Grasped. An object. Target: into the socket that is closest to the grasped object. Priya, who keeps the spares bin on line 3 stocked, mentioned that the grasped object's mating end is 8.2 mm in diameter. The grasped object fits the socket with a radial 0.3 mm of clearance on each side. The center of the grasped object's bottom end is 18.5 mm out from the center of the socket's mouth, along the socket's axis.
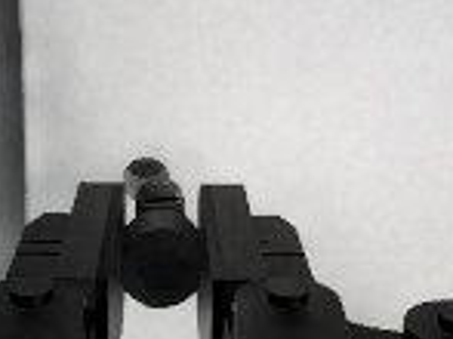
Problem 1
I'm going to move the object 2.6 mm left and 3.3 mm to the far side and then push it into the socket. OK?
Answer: Yes. It's already straight, so go ahead.
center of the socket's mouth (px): (145, 180)
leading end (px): (160, 200)
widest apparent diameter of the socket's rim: 48 px
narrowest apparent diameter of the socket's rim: 44 px
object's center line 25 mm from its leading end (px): (161, 260)
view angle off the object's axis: 20.8 deg
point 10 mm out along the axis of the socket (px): (145, 200)
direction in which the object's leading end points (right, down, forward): [-0.06, -0.28, 0.96]
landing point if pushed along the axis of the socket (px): (159, 164)
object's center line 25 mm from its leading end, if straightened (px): (162, 261)
